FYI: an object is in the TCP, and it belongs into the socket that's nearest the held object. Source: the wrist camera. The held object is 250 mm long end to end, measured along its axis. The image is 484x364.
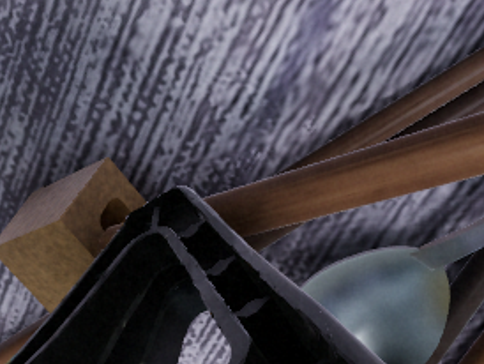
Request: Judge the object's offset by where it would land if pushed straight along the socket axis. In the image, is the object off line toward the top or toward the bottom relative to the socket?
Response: Toward the bottom
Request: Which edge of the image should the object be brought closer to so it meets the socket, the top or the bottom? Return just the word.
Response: top
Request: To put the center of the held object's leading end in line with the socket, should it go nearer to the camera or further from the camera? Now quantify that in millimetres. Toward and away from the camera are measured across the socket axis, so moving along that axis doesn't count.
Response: further, 7.1 mm
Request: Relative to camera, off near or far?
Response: Near
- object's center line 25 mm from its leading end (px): (210, 220)
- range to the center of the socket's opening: 12.1 cm
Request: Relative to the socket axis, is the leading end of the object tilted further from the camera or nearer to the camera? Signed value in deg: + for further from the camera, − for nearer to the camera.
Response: -7
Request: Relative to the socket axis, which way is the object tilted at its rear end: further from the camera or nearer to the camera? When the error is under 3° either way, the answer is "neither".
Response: further
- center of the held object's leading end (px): (109, 249)
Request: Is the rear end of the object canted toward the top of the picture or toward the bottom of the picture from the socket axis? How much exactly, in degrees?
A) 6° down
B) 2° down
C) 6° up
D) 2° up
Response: B
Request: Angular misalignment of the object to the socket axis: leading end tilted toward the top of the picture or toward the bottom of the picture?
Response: up
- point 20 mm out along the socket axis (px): (182, 196)
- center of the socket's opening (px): (117, 220)
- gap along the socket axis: 3.5 mm
